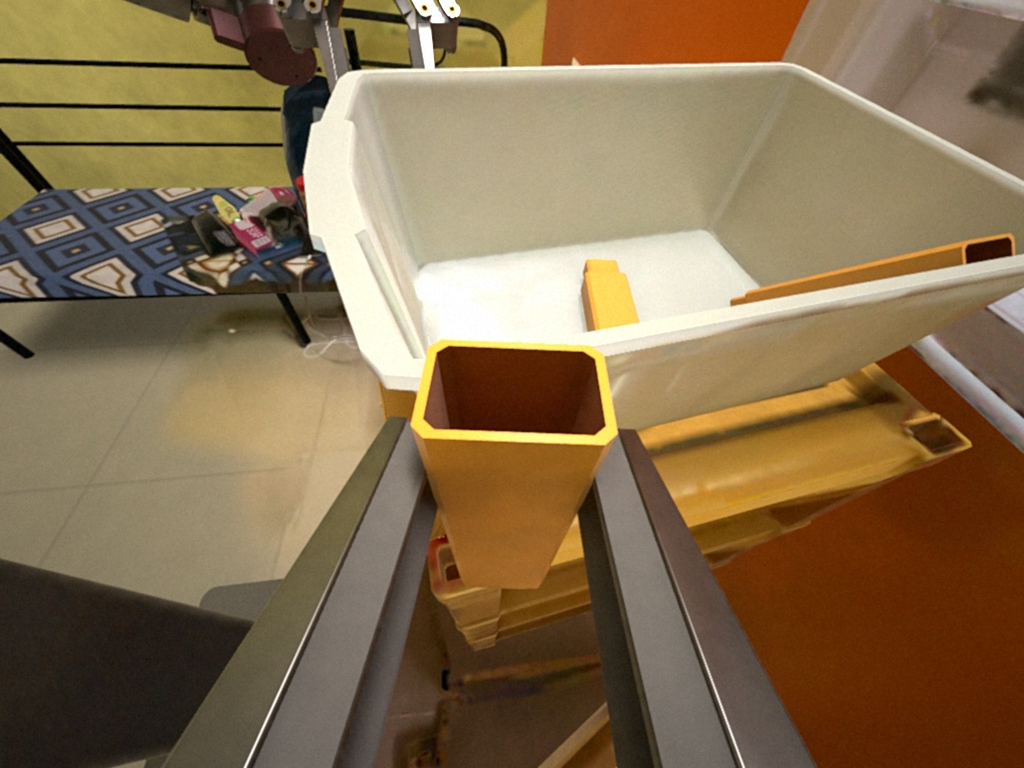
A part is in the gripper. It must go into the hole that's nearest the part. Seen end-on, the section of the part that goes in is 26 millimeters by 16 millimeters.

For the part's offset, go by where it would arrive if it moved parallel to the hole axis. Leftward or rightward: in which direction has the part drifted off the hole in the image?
Rightward

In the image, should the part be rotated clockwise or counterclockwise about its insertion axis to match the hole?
counterclockwise

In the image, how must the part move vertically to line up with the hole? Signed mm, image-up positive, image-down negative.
+5.7 mm

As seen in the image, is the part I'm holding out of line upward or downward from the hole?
downward
